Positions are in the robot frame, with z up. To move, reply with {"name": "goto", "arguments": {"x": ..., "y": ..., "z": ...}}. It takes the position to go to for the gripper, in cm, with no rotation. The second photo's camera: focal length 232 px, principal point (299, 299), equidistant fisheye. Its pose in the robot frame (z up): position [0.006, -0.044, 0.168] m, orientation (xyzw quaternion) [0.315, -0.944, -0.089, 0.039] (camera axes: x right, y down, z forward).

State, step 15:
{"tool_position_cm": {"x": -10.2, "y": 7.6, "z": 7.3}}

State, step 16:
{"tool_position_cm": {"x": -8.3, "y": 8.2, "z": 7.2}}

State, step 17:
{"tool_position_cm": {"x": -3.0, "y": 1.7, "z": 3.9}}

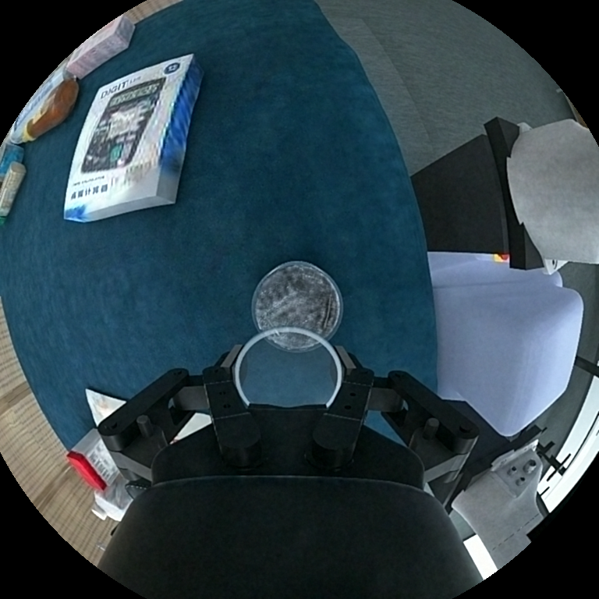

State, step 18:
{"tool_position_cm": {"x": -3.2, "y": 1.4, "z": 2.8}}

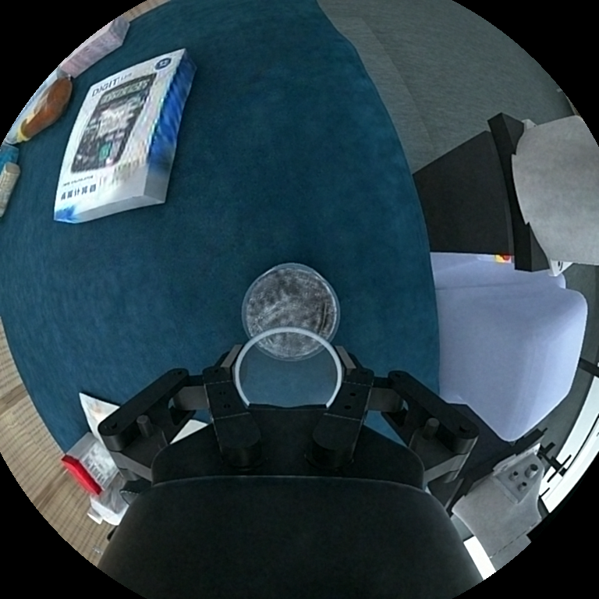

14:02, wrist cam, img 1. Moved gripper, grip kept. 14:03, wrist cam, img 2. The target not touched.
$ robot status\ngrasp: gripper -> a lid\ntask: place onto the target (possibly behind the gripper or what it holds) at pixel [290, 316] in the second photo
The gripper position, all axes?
{"x": -3.2, "y": 1.4, "z": 2.8}
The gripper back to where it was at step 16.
{"name": "goto", "arguments": {"x": -8.3, "y": 8.2, "z": 7.2}}
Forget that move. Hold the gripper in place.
{"name": "goto", "arguments": {"x": -3.2, "y": 1.4, "z": 2.8}}
